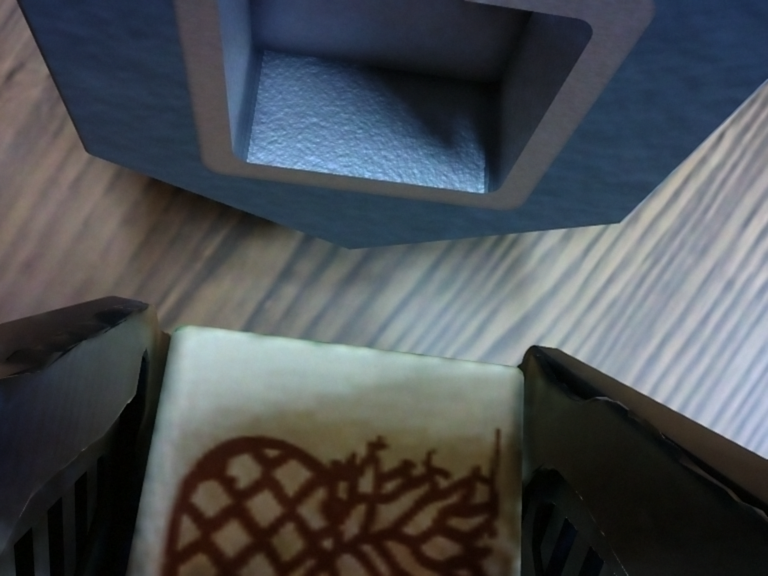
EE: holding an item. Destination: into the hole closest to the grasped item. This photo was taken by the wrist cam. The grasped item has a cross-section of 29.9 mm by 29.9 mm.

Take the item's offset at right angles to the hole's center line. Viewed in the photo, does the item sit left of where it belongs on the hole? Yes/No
Yes

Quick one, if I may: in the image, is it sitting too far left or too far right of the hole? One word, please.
left

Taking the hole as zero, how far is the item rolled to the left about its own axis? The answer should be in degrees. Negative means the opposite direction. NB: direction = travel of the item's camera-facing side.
-2

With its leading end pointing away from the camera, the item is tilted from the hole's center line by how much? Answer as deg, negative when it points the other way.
0

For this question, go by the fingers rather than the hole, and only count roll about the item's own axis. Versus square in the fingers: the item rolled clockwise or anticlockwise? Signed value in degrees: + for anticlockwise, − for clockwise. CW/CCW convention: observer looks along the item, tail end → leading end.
-1

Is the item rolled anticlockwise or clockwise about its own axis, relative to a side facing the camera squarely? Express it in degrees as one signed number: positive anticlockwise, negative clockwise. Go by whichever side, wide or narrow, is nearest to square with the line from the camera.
-5

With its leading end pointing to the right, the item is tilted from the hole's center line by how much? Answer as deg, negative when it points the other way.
+1

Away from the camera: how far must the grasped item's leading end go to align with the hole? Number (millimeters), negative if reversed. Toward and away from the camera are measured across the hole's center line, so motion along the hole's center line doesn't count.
-1.7

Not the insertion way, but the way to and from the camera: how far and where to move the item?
1.7 mm closer to the camera

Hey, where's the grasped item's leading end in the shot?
[336, 383]

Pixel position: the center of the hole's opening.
[385, 103]

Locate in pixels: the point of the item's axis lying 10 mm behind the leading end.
[325, 485]

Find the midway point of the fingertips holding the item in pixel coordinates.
[338, 387]

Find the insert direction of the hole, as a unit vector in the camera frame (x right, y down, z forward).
[0.07, -0.93, 0.35]

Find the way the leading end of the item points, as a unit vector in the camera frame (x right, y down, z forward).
[0.08, -0.93, 0.35]

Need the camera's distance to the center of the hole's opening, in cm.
8.8 cm

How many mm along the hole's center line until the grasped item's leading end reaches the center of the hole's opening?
32.3 mm

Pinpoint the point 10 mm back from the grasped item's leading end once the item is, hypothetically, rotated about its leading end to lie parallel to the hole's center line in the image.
[326, 485]

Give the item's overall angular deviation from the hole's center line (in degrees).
1
